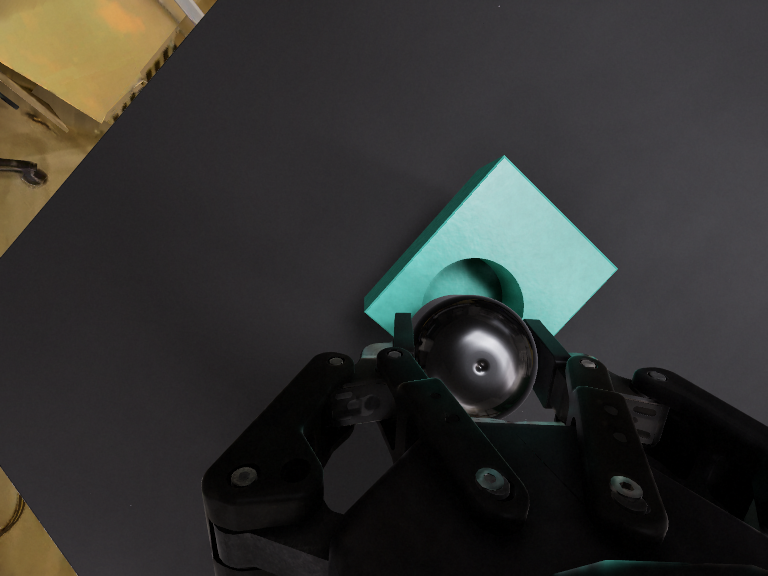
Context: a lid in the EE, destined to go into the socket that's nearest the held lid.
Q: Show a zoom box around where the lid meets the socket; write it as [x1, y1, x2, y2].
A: [310, 180, 600, 470]
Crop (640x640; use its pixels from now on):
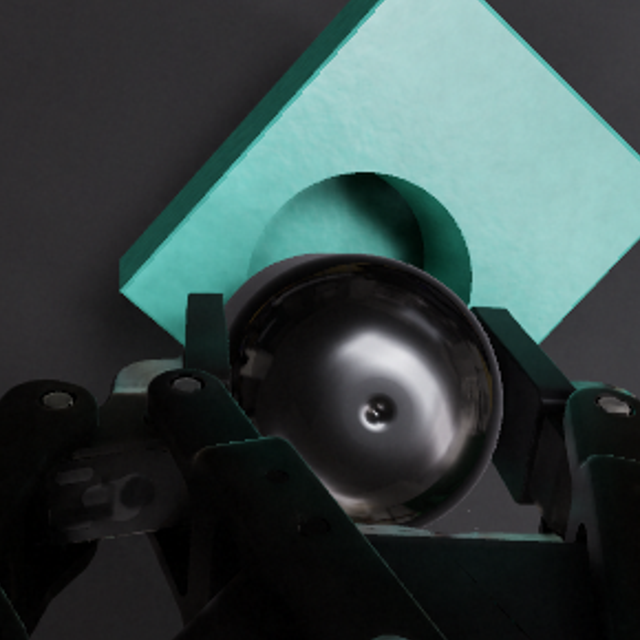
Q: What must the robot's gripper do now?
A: Swing the lid's rear end 4° right and 10° down in the image, pivoting on its leading end. Move the lid 10.2 mm right and 17.3 mm up in the image. Then slide it straight in.
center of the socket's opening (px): (359, 286)
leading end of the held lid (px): (322, 369)
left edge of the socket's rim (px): (246, 287)
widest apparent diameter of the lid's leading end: 235 px
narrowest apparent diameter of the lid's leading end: 231 px
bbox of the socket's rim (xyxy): [246, 172, 472, 396]
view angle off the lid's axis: 12°
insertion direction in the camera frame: [-0.05, -0.15, 0.99]
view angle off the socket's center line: 20°
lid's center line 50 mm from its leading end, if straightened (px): (396, 462)
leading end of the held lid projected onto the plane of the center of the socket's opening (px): (314, 358)
